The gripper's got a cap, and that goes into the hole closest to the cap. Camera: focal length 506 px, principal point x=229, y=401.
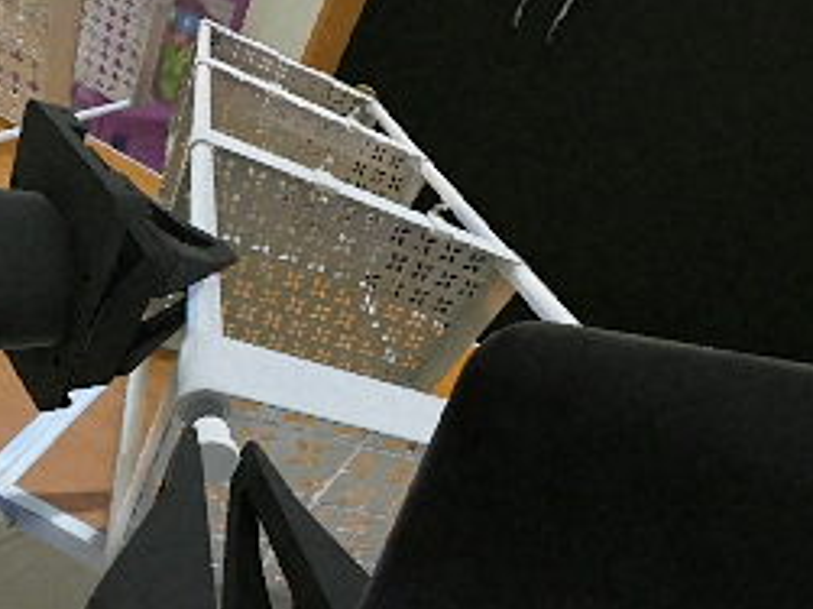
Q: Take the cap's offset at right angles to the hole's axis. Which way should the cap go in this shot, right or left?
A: It should go left.

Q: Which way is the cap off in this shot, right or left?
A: It's off to the right.
